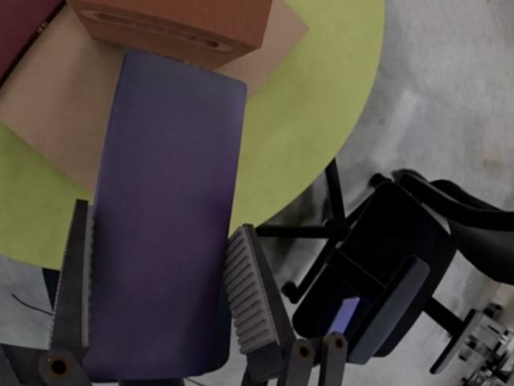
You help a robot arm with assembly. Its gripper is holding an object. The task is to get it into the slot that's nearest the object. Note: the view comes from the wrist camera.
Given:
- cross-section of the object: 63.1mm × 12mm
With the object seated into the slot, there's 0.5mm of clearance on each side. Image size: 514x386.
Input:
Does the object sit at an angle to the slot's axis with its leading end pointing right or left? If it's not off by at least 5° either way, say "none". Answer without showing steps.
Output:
none

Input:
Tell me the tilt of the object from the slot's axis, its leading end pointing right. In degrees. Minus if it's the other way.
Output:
-3

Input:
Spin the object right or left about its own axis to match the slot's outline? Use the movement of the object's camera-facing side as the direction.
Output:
left

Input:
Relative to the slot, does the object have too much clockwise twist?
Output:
Yes.

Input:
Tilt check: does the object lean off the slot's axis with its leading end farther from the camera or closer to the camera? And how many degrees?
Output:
farther, 16°

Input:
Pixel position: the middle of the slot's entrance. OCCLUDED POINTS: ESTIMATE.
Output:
(156, 29)

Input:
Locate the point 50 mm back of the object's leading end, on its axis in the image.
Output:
(171, 168)

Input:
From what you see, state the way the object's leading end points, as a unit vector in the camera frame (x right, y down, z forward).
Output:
[0.14, -0.98, 0.11]

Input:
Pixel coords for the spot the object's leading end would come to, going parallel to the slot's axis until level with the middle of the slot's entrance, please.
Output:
(196, 37)

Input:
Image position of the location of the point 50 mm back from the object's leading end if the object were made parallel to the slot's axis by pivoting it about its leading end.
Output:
(163, 166)

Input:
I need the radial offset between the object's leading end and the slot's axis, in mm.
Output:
20 mm
